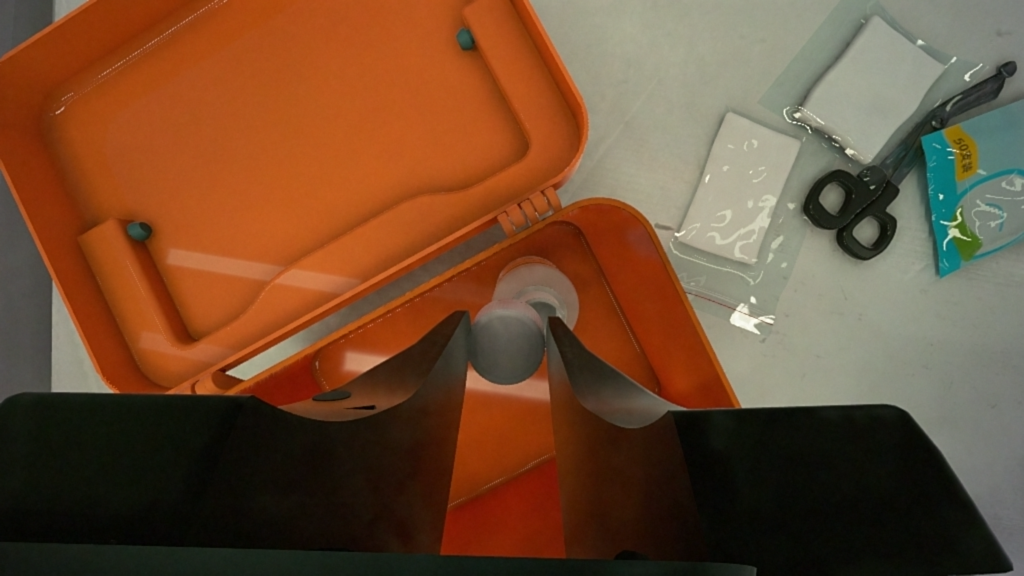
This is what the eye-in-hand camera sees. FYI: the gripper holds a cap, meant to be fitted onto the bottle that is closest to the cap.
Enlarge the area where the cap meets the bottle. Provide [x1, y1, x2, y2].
[400, 220, 610, 430]
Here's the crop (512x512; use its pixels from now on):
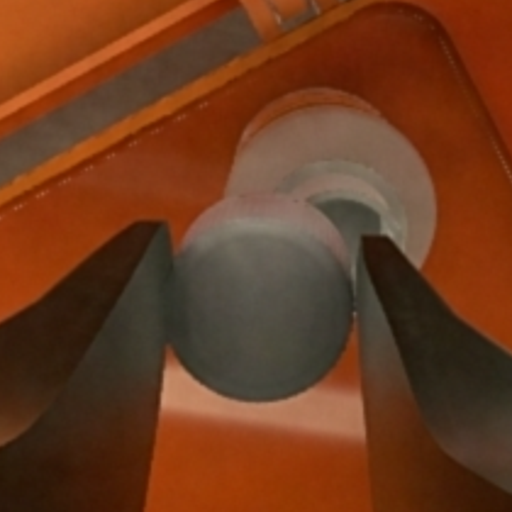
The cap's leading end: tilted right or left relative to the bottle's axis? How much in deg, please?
1° right
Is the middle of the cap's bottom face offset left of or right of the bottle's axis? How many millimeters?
13.4 mm left
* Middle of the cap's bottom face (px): [262, 278]
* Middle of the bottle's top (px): [340, 253]
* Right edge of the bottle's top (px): [405, 253]
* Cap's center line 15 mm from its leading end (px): [258, 303]
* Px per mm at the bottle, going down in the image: 5.5
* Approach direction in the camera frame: [0.00, -0.14, 0.99]
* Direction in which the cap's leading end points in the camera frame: [0.03, -0.13, 0.99]
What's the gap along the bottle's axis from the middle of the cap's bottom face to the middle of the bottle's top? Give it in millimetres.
Hard to tell from nearly end-on: about 8 to 27 mm. A side view would settle it.
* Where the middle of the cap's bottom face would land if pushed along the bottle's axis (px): [264, 251]
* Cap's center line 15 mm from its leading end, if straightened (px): [261, 303]
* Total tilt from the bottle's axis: 2°
